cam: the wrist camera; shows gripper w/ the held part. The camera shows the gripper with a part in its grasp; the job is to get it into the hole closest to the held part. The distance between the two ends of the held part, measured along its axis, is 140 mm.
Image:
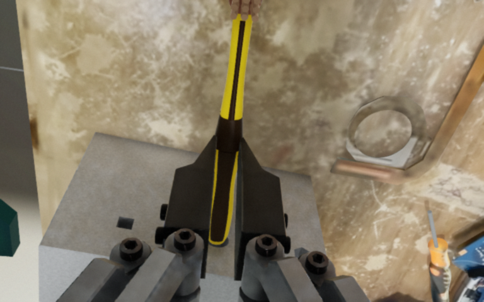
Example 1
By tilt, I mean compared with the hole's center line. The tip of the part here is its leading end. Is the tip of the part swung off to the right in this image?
Yes.
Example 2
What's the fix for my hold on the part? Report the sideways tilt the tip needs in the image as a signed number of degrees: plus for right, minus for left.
-6°
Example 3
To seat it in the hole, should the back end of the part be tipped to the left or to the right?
right
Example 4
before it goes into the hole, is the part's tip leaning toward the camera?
no
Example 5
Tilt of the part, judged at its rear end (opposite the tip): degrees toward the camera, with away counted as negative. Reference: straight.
9°
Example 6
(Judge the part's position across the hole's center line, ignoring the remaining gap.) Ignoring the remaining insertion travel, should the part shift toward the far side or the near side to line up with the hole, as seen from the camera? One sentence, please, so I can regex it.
It should shift toward the far side.
